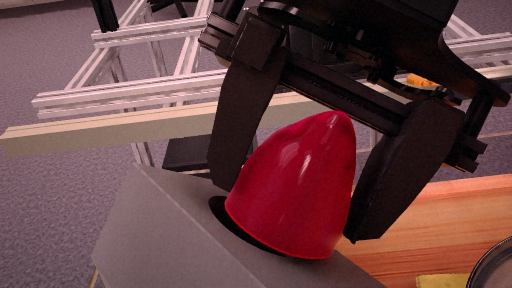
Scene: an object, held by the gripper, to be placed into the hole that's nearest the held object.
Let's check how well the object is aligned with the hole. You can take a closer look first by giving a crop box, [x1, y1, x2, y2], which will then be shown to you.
[120, 18, 390, 288]
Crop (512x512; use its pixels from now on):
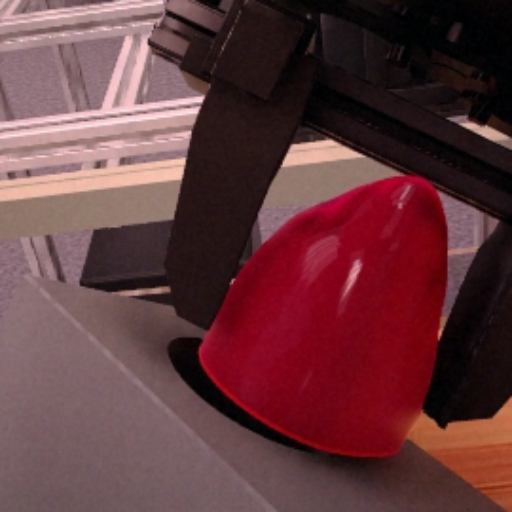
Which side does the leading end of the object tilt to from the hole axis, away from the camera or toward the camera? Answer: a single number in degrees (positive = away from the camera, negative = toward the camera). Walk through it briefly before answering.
If it were straight, the object would be seen about 75° from end-on
It's seen about 74° from end-on
Its rear end leans 75 - 74 = 1° toward the camera, so its leading end points away from the camera
Answer: 1
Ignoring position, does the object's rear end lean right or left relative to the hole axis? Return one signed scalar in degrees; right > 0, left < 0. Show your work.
Leading end at (296, 397)
30 mm back along its center line: (370, 250)
If it were straight, that would be at (369, 249)
The difference has a component of 1.3 px right
At about 5.7 px/mm, that's 1.3 / 5.7 = 0.2 mm
Its rear end leans asin(0.2 / 30) = 0° that way
Answer: 0
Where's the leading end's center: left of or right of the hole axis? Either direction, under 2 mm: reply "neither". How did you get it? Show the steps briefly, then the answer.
Leading end at (296, 397), hole at (271, 396)
Gap along the axis ≈ 2.2 mm
Pushed straight in, it lands at (291, 408)
Its miss has a component of 23.3 px right
Scale that way ≈ 5.51 px/mm
Offset = 23.3 / 5.51 = 4.2 mm
Answer: right
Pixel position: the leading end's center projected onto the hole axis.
(276, 385)
